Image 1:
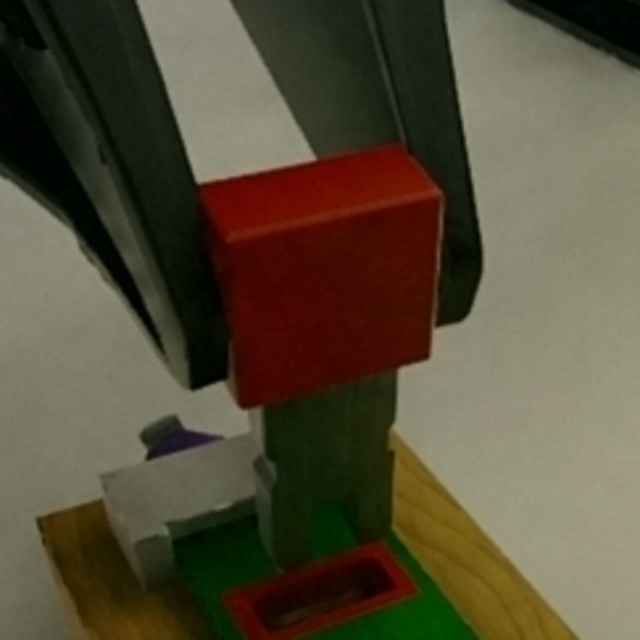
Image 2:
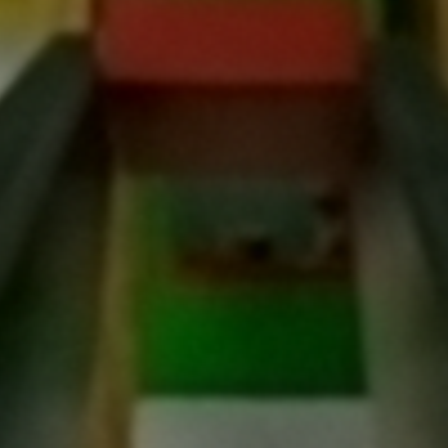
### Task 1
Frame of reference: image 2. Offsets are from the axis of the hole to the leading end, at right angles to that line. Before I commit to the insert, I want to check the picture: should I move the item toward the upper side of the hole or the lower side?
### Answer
Move it toward the upper side in the picture.
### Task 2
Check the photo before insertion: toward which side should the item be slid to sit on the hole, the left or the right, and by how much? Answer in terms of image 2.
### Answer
The right, 2.1 mm
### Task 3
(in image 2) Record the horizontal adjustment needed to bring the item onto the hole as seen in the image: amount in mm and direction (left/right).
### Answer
2.1 mm right
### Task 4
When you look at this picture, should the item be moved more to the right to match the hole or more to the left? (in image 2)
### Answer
right
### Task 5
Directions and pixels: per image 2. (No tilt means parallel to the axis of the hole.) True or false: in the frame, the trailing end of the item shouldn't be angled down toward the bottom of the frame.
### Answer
False
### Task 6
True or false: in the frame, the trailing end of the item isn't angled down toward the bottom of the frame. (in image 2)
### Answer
True
